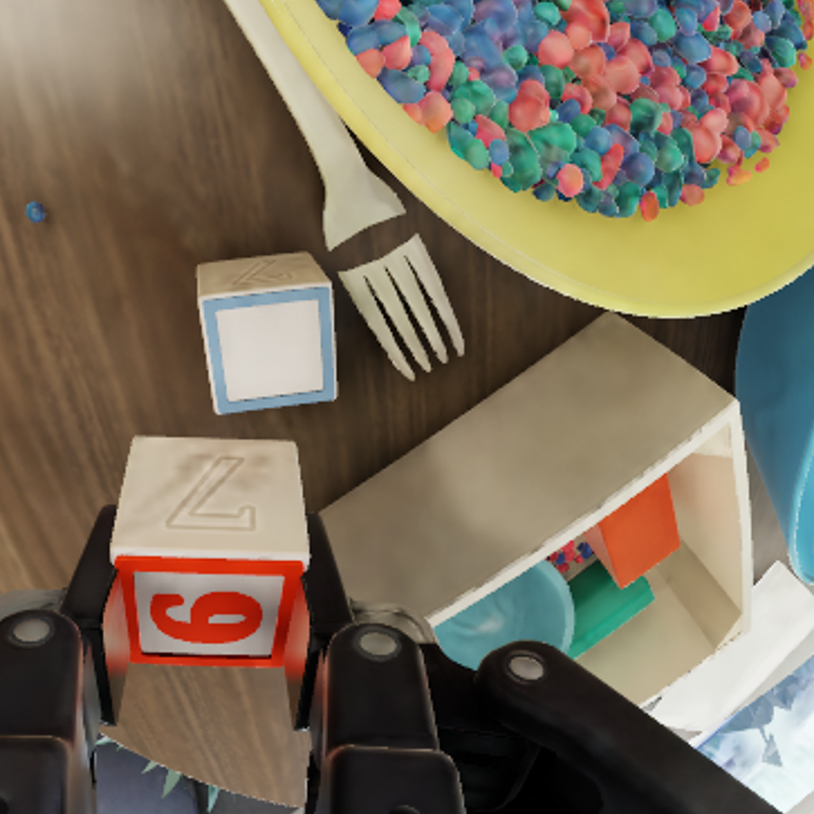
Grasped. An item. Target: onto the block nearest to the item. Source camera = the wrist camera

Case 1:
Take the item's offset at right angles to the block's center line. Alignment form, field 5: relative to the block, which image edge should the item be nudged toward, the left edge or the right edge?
Right edge
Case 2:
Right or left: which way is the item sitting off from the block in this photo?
left
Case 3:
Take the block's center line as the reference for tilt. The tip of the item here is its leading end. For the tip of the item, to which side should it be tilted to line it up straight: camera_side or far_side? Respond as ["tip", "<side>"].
["tip", "far_side"]
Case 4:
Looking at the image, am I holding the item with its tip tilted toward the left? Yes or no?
No
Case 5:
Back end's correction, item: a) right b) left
a
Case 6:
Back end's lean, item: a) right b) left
b
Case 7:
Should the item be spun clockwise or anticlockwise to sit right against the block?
anticlockwise
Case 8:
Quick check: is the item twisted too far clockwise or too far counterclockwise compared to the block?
clockwise
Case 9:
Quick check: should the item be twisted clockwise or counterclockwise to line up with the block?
counterclockwise
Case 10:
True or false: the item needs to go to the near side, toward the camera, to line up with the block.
True
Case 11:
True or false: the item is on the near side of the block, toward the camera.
False
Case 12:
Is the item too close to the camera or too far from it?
Too far
